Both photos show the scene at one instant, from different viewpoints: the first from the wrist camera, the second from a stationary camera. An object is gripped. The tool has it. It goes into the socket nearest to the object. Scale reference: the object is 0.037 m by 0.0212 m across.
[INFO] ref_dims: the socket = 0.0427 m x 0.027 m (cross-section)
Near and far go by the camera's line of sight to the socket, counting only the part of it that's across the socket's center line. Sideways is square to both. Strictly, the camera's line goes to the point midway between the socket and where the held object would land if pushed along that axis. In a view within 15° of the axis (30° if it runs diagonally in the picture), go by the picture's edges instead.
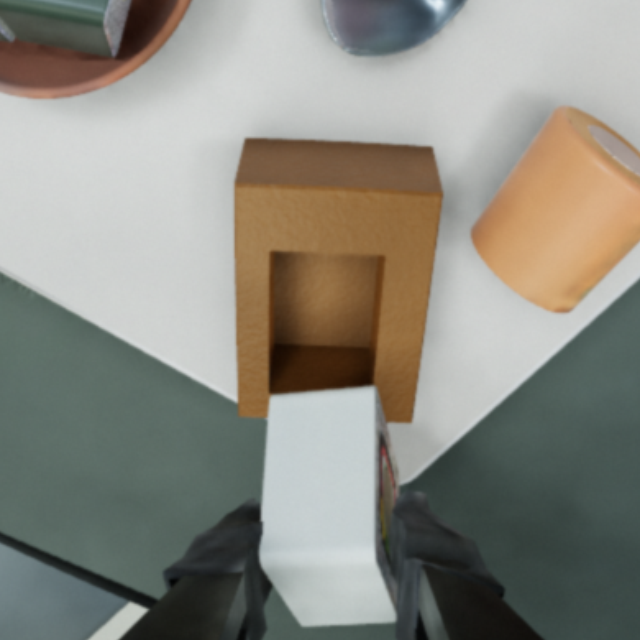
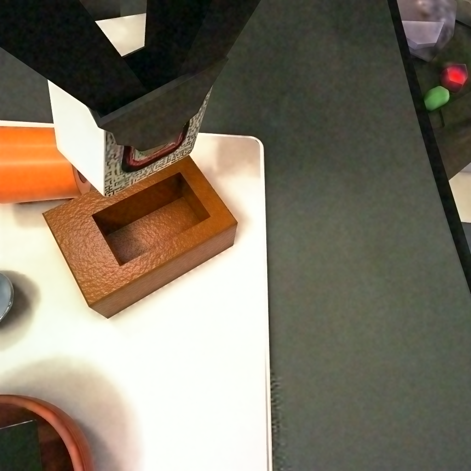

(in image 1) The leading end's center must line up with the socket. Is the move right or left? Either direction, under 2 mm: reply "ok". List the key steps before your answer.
Leading end at (339, 432), socket at (323, 328)
Gap along the axis ≈ 37.9 mm
Pushed straight in, it lands at (339, 330)
Its miss has a component of 15.4 px right
Scale that way ≈ 4.07 px/mm
Offset = 15.4 / 4.07 = 3.8 mm
So: Left
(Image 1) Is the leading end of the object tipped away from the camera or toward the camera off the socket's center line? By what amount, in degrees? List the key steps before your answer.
Leading end at (339, 432)
30 mm back along its center line: (336, 562)
If it were straight, that would be at (339, 538)
The difference has a component of 29.9 px away from the camera
At about 3.41 px/mm, that's 29.9 / 3.41 = 8.8 mm
Its tail end leans asin(8.8 / 30) = 17° that way, so its leading end points toward the camera
So: 17 degrees toward
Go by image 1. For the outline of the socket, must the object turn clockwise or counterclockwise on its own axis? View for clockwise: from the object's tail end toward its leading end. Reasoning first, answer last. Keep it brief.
Across its leading end, its midline runs from (290, 436) to (388, 428)
Matched to the socket, that would run from (289, 430) to (388, 434)
So it's rolled about 13° counterclockwise
So: Clockwise
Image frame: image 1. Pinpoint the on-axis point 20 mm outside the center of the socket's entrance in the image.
(322, 378)
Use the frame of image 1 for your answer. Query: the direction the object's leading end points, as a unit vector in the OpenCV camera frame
[0.01, -0.87, 0.49]
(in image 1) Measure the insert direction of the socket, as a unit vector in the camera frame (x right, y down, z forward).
[-0.02, -0.69, 0.72]
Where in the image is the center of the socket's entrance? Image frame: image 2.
(152, 215)
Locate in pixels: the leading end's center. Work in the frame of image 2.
(130, 154)
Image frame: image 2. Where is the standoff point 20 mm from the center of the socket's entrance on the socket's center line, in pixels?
(143, 191)
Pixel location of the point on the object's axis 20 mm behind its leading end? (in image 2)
(135, 103)
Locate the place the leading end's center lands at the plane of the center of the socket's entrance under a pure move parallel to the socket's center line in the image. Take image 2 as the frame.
(148, 208)
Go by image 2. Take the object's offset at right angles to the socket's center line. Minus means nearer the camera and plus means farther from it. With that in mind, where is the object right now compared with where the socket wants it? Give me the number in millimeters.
+3.8 mm
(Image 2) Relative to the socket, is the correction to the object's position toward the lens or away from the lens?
Toward the lens
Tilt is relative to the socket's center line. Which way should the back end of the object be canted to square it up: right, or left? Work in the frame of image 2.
It should be canted left.
